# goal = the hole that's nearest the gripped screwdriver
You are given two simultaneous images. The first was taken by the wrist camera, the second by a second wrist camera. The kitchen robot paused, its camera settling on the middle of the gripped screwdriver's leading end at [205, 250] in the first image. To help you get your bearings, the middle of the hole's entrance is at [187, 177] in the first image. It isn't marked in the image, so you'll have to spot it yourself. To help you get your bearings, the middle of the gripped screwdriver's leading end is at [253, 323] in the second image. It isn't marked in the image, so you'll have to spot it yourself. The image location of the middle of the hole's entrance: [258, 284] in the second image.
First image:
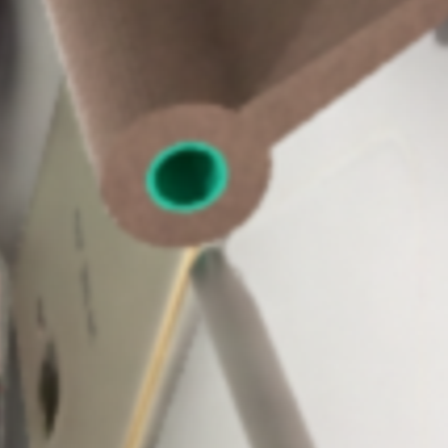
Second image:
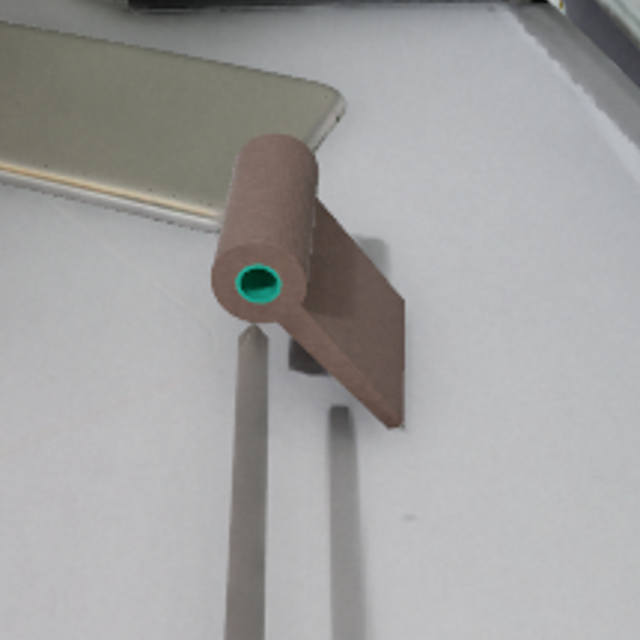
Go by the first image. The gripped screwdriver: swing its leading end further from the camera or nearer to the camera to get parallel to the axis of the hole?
nearer
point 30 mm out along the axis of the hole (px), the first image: [253, 373]
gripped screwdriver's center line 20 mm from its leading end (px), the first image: [252, 371]
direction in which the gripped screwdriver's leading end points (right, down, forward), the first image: [-0.18, -0.51, 0.84]
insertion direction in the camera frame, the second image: [0.17, -0.62, 0.77]
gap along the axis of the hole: 12.3 mm
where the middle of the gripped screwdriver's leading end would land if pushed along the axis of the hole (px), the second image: [260, 280]
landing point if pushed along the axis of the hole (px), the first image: [180, 174]
